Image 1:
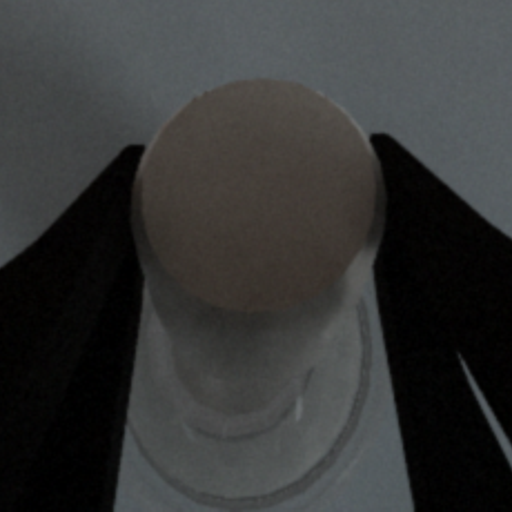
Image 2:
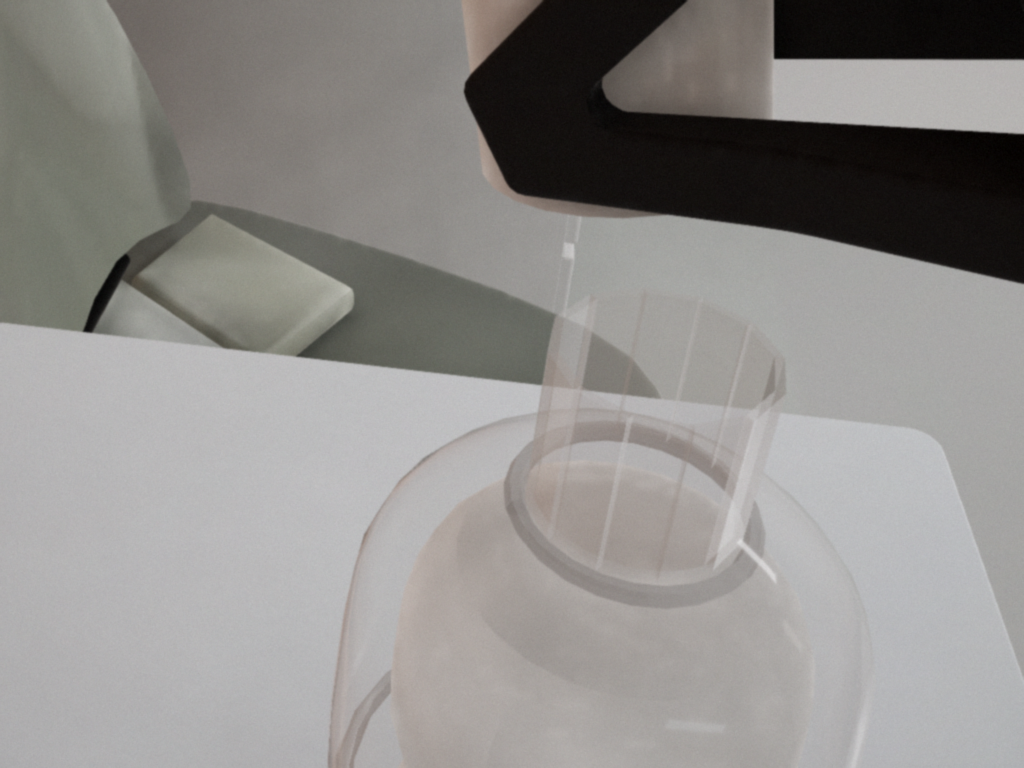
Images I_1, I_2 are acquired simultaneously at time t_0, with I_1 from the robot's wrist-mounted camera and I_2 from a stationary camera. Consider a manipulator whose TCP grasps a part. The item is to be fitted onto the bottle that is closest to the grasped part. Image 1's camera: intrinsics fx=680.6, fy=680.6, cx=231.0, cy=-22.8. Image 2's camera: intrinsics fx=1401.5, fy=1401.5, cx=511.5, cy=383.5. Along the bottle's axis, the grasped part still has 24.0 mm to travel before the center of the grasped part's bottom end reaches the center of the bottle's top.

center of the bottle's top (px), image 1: [230, 337]
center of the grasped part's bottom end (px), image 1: [256, 258]
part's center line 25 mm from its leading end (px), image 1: [257, 197]
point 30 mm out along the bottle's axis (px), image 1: [223, 333]
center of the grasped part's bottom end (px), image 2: [625, 155]
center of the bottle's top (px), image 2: [668, 354]
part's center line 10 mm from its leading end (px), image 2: [621, 80]
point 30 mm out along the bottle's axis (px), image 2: [713, 152]
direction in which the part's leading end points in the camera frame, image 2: [0.09, 0.84, 0.53]
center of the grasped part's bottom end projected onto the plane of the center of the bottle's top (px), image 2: [596, 311]
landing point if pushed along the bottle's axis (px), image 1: [257, 273]

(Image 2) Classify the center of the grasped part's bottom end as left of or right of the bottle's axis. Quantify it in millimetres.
left, 10.6 mm

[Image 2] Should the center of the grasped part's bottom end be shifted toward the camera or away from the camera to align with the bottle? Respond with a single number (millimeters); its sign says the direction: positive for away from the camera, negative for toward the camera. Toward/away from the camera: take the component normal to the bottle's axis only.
-6.8

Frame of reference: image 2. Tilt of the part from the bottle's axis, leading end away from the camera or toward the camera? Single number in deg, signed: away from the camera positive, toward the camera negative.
-2

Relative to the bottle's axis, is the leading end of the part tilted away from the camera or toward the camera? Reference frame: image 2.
toward

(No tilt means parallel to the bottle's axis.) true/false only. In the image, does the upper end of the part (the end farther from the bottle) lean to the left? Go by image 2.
true

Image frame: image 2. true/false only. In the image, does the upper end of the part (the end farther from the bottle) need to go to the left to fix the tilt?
false

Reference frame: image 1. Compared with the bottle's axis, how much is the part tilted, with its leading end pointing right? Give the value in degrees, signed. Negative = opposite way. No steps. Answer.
-1
